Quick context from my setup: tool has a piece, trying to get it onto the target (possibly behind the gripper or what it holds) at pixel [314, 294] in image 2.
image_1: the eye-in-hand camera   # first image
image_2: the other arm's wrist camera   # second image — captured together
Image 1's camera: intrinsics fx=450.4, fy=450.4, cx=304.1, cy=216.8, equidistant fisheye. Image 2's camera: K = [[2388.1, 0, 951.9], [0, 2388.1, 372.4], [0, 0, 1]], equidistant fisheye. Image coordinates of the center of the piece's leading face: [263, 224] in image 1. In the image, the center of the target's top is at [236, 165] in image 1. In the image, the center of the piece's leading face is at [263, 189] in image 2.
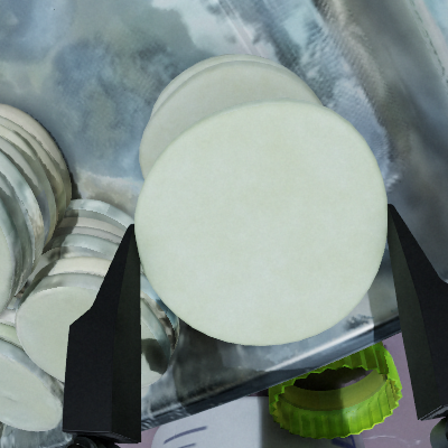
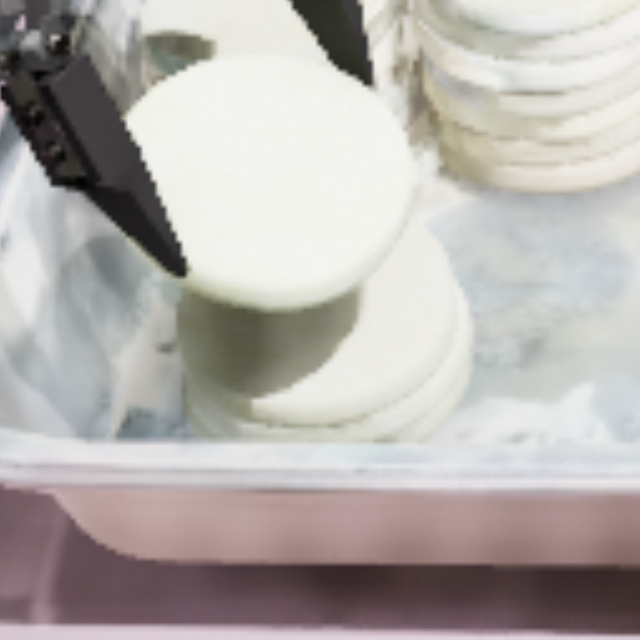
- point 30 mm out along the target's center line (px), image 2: [297, 202]
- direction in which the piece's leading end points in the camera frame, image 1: [-0.09, -0.32, 0.94]
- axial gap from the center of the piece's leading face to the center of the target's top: 41 mm
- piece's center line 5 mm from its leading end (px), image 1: [263, 230]

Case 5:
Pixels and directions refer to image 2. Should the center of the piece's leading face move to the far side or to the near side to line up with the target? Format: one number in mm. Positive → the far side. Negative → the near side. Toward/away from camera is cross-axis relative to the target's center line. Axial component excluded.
6

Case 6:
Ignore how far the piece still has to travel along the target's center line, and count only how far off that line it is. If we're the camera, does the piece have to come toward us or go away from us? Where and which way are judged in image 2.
away from us
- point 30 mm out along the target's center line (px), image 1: [231, 205]

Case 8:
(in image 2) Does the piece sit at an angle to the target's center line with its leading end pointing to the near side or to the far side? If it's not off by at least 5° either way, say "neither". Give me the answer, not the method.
far side

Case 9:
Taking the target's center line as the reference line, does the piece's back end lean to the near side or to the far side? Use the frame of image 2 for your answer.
near side
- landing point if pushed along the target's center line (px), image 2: [288, 316]
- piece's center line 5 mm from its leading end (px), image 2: [263, 175]

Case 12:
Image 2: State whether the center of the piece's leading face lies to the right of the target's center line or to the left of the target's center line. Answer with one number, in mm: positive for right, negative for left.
-8

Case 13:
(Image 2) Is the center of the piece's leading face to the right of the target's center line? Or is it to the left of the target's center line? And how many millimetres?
left, 8 mm
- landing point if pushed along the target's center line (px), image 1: [262, 165]
